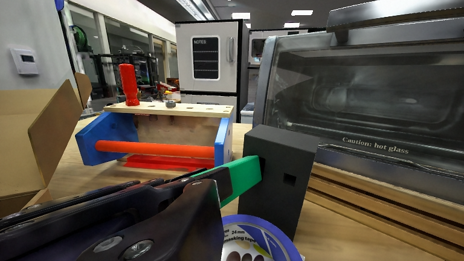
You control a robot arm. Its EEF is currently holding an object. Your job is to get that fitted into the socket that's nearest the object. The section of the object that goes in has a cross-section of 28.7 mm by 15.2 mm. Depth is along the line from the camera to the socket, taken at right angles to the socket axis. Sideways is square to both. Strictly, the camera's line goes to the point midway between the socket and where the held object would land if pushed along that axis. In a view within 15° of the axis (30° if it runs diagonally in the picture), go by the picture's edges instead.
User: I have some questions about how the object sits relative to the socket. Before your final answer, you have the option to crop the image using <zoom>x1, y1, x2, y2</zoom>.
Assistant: <zoom>200, 120, 300, 220</zoom>
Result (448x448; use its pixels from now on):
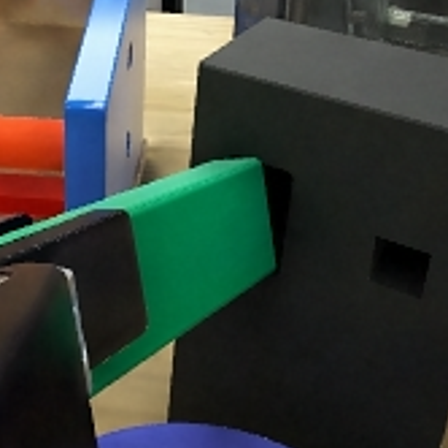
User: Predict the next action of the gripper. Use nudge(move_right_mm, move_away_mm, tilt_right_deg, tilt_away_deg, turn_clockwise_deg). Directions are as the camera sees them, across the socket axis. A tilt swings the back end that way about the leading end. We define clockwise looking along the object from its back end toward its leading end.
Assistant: nudge(2.3, 0.6, 10, 9, 21)
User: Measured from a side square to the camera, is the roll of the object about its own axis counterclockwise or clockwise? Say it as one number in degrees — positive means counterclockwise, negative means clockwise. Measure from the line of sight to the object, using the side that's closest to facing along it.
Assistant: -22.7
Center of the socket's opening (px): (253, 216)
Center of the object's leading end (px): (242, 214)
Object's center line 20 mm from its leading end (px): (204, 234)
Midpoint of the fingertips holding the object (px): (73, 264)
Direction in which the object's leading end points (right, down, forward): [0.56, -0.05, 0.83]
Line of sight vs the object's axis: 30.5°
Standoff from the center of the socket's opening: 3.6 mm
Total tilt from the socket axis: 13.6°
